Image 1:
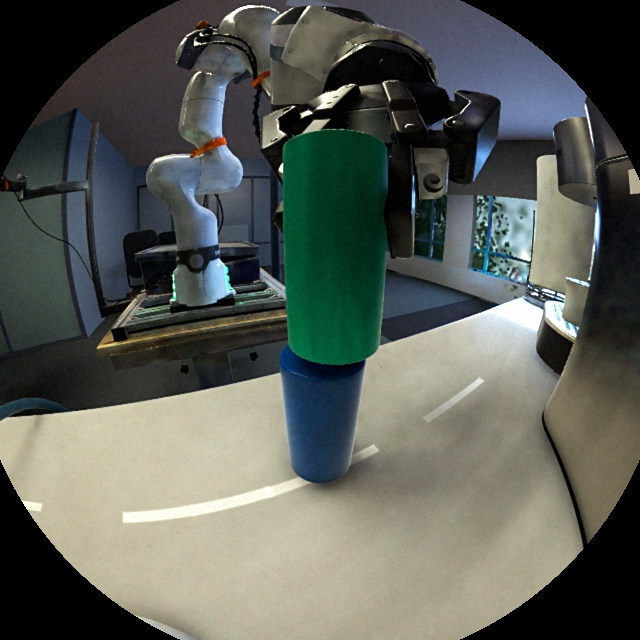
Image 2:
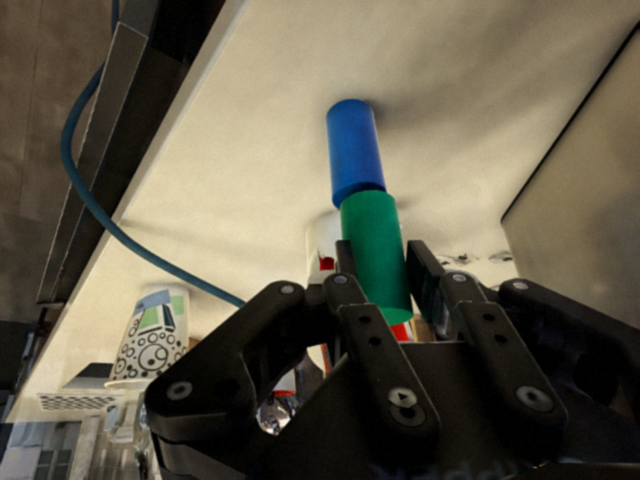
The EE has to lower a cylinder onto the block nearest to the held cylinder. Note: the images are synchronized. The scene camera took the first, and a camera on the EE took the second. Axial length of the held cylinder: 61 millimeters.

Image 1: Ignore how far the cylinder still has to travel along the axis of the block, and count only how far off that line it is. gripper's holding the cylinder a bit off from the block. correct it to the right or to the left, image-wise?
to the left
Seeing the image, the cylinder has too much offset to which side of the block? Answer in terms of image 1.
The right
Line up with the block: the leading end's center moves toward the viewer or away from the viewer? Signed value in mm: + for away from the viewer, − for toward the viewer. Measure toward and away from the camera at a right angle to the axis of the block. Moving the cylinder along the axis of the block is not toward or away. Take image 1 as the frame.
1
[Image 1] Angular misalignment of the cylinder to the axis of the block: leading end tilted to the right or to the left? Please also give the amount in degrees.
1° right
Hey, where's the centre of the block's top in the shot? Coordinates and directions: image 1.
(322, 354)
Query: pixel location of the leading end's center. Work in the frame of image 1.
(334, 341)
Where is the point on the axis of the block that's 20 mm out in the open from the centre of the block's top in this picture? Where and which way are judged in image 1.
(323, 297)
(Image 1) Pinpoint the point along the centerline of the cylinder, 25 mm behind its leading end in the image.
(335, 265)
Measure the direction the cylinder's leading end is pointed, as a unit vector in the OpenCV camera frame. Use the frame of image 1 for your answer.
[0.01, 0.93, 0.36]
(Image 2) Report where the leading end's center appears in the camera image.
(367, 206)
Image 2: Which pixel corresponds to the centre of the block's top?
(359, 198)
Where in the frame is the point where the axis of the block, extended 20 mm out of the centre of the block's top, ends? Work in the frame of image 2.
(363, 231)
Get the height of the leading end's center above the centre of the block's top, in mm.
5
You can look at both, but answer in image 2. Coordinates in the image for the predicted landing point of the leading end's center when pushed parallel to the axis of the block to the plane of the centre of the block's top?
(366, 198)
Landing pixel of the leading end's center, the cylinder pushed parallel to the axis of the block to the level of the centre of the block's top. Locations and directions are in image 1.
(333, 355)
